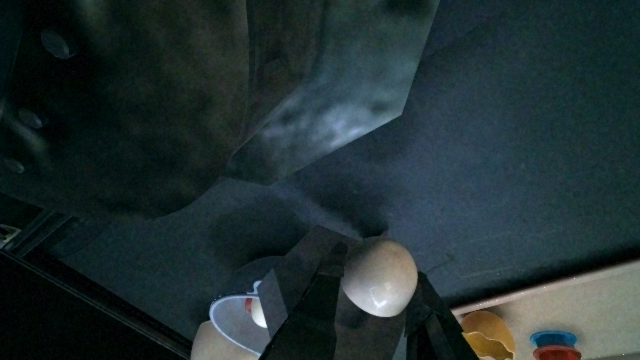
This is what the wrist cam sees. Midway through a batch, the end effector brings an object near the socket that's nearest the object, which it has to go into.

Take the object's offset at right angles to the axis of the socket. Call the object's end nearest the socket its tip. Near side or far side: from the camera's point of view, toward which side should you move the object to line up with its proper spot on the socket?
Near side
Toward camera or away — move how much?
3 mm toward the camera.
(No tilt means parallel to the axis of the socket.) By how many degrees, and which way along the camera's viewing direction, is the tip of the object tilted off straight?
4° away from the camera
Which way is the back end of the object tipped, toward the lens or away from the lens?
Toward the lens
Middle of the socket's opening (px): [346, 291]
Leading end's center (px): [373, 282]
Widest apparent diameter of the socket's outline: 74 px
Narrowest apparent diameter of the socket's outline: 54 px
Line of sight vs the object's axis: 42°
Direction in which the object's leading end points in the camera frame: [-0.28, 0.76, 0.59]
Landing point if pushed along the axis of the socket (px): [353, 295]
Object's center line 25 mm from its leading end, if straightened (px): [403, 260]
